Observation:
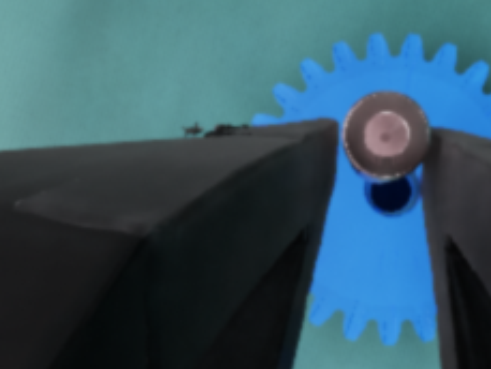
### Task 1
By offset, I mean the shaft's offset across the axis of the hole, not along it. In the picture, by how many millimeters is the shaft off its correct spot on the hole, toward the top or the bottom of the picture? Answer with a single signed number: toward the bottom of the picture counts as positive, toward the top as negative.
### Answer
-6.4 mm

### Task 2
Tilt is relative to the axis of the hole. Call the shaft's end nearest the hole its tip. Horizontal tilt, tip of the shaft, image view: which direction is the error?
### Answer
Left

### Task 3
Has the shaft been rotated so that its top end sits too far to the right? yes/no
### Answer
yes

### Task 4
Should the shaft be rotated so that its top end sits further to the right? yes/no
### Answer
no

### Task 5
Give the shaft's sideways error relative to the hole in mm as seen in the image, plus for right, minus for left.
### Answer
-3.7 mm

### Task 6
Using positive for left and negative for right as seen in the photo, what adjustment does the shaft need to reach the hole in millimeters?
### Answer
-3.7 mm

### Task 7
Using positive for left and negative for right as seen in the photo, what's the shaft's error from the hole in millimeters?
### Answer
+3.7 mm
